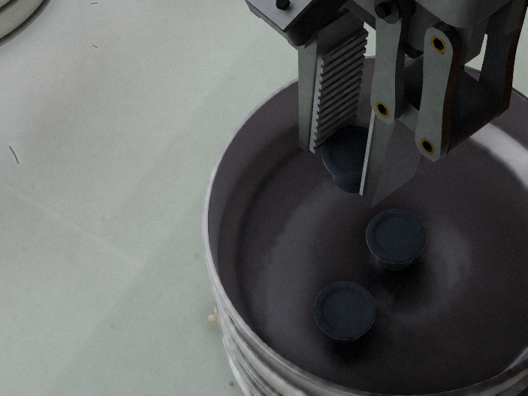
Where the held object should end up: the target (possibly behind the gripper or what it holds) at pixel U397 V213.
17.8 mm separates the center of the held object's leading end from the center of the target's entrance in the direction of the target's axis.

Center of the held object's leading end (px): (353,176)
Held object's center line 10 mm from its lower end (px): (354,161)
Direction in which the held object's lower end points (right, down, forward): [0.05, 0.55, 0.83]
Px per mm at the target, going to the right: 2.5
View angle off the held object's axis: 34°
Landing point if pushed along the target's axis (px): (353,199)
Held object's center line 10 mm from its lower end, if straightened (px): (353,162)
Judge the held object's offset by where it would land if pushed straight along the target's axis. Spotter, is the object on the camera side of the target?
No
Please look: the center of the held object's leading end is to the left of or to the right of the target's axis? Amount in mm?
18 mm left
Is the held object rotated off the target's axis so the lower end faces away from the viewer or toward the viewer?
Toward
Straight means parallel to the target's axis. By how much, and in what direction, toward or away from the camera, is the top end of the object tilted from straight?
3° away from the camera
